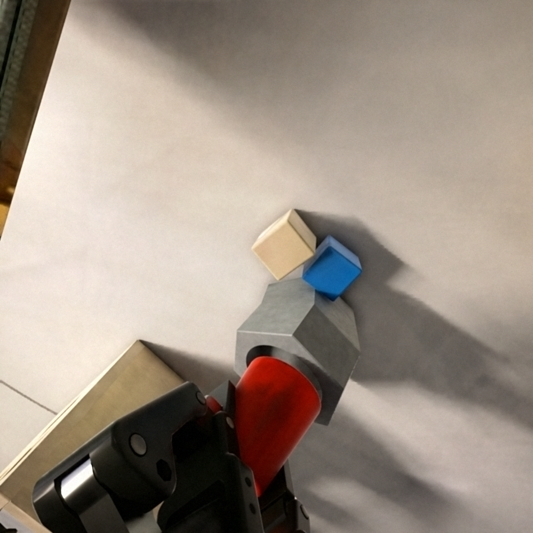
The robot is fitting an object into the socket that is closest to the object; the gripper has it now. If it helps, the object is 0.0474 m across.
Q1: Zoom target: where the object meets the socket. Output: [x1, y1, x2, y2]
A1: [230, 310, 400, 480]
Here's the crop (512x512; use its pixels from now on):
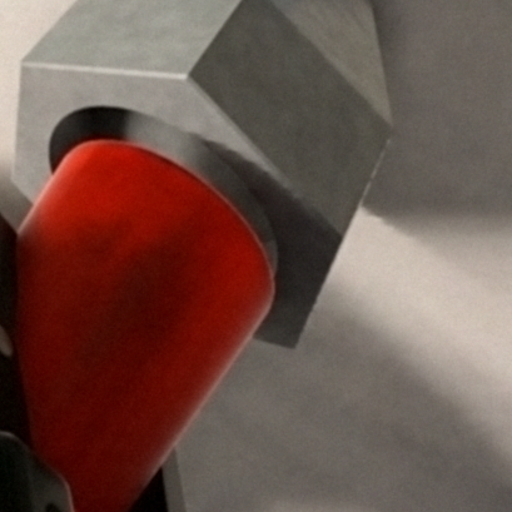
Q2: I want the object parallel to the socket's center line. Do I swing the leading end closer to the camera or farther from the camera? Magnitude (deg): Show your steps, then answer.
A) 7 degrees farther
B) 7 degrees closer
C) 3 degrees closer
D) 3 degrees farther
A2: If it were straight, the object would be seen about 58° from end-on
It's seen about 61° from end-on
Its back end leans 61 - 58 = 3° farther from the camera, so its leading end points closer to the camera
Answer: D
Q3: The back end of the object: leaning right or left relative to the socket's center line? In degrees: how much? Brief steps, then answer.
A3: Leading end at (165, 229)
30 mm back along its center line: (79, 358)
If it were straight, that would be at (84, 358)
The difference has a component of 4.0 px left
At about 5.93 px/mm, that's 4.0 / 5.93 = 0.7 mm
Its back end leans asin(0.7 / 30) = 1° that way, so its leading end points right
Answer: Left, 1 degree
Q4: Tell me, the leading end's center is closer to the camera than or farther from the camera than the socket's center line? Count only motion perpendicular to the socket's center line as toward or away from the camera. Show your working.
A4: Leading end at (165, 229), socket at (156, 207)
Gap along the axis ≈ 8.4 mm
Pushed straight in, it lands at (185, 198)
Its miss has a component of 24.1 px closer to the camera
Scale that way ≈ 2.77 px/mm
Offset = 24.1 / 2.77 = 8.7 mm
Answer: Closer
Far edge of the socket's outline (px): (121, 263)
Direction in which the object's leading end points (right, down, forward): [0.54, -0.51, 0.67]
